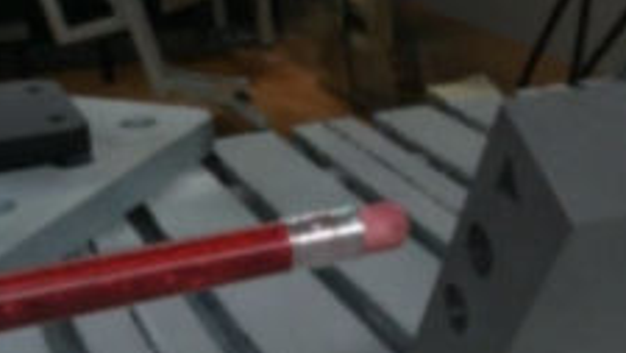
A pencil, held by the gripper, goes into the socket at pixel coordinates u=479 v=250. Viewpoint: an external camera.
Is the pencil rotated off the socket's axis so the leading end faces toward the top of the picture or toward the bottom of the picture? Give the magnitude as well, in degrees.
up, 1 deg
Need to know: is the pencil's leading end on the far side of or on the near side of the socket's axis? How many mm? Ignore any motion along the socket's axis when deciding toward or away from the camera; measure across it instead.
far side, 3.6 mm
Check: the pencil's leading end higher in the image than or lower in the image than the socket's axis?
higher
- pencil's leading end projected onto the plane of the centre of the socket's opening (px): (461, 212)
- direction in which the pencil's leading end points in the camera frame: [0.84, -0.21, 0.50]
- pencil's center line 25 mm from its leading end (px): (245, 254)
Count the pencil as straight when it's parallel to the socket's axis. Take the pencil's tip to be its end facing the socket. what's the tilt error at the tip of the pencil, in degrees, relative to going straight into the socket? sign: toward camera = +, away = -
-7°
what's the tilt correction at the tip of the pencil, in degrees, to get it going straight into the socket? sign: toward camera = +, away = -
+7°
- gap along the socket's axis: 10.8 mm
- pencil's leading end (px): (399, 223)
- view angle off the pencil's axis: 62 deg
